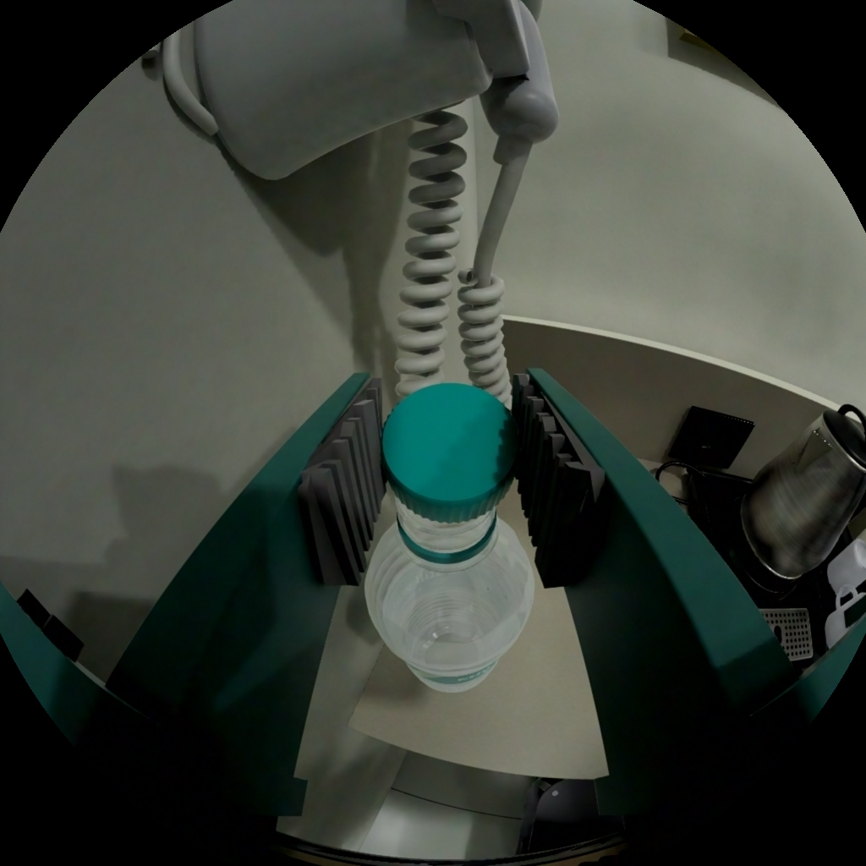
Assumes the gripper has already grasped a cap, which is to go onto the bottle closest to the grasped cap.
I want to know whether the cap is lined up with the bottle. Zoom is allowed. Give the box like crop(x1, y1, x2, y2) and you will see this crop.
crop(330, 380, 560, 610)
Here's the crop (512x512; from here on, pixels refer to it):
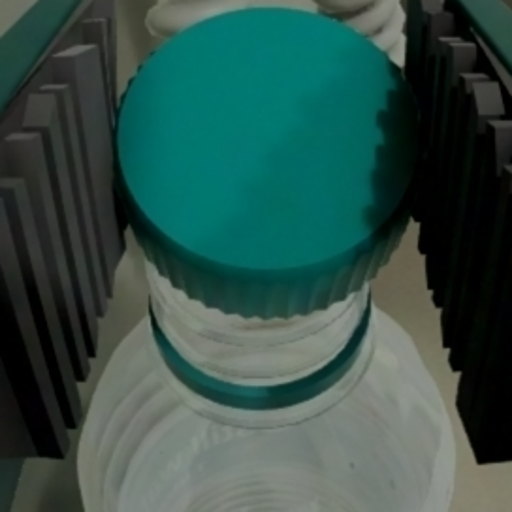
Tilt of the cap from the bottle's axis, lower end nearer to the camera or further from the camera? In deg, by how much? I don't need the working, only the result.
further, 17.3 degrees
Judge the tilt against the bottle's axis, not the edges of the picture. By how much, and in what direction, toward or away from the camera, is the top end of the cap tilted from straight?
17.3° toward the camera
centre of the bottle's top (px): (257, 244)
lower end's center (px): (268, 180)
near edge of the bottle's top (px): (259, 343)
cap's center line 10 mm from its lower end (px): (268, 134)
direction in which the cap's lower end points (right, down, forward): [0.05, 0.52, 0.85]
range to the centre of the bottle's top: 9.0 cm
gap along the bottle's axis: 11.9 mm
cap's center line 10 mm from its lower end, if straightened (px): (266, 111)
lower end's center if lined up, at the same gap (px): (254, 177)
